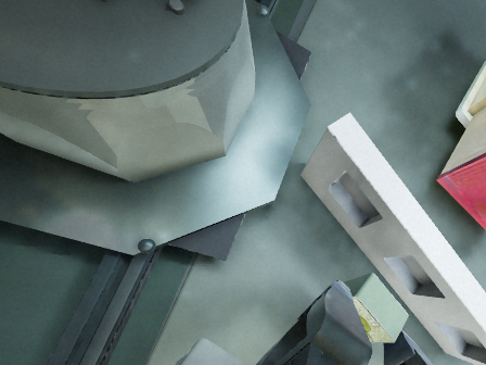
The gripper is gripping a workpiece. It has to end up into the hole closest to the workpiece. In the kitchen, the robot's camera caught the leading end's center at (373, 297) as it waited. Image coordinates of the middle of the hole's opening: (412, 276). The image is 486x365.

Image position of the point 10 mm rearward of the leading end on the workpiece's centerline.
(366, 308)
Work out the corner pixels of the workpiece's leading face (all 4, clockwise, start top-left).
(342, 281), (373, 271), (410, 316), (374, 319)
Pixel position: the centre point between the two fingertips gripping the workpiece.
(366, 306)
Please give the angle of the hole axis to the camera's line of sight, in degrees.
65
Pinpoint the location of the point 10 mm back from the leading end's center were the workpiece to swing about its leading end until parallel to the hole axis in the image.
(364, 308)
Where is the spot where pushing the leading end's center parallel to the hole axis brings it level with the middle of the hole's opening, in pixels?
(404, 263)
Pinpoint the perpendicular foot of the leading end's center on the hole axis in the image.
(383, 311)
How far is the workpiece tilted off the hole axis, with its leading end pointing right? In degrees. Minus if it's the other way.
-7
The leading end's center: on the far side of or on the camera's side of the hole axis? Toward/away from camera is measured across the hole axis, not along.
camera's side
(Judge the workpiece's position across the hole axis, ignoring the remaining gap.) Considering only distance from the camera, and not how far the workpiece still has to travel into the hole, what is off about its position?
It is too close to the camera
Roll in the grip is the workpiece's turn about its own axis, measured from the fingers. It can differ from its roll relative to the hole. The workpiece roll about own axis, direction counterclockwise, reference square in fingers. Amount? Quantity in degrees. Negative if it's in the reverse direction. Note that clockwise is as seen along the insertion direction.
-1
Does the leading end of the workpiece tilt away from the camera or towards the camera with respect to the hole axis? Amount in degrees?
14 degrees away
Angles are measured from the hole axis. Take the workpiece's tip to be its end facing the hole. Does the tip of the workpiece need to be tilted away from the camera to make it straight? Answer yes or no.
no
